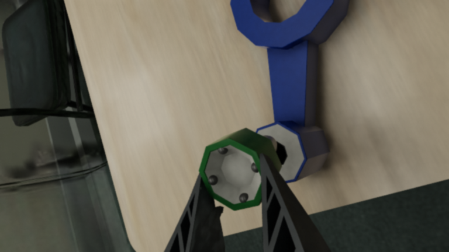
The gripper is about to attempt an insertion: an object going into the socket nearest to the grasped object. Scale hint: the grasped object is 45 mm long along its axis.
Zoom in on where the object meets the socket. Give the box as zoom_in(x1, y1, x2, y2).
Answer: zoom_in(190, 70, 320, 200)
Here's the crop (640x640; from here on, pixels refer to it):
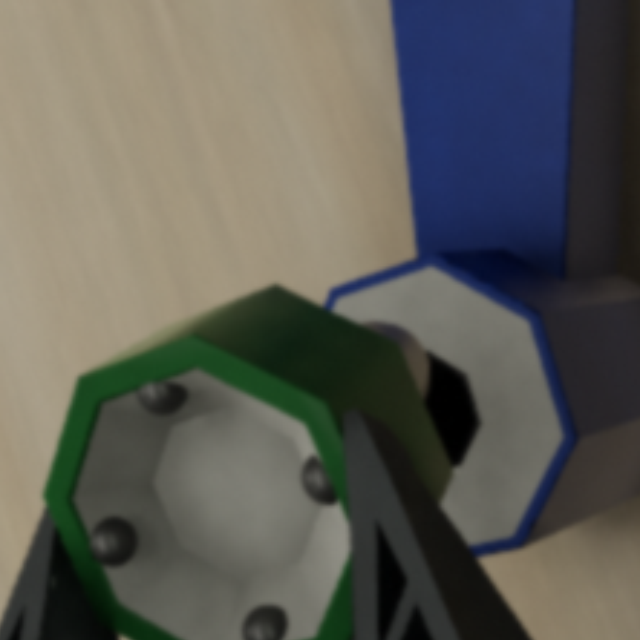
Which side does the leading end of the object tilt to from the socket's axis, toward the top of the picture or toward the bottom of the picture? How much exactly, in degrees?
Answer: up, 13°
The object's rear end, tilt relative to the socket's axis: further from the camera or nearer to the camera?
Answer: nearer
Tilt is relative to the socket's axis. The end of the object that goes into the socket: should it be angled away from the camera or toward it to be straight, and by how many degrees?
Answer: Toward the camera, 5°
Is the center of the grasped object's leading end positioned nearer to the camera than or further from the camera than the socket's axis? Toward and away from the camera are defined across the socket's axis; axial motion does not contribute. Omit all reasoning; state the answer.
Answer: nearer
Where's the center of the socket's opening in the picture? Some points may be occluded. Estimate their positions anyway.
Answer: (421, 413)
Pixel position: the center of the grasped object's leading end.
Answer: (387, 364)
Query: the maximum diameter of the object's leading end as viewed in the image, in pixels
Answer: 97 px
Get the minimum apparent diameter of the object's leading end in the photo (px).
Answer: 86 px
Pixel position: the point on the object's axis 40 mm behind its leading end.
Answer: (230, 498)
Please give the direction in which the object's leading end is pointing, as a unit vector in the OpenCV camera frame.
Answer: [0.46, -0.24, 0.85]
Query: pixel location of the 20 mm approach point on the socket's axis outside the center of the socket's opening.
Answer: (336, 434)
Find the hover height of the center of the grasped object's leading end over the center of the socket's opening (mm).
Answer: 16.8 mm
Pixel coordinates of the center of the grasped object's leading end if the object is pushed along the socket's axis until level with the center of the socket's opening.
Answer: (456, 352)
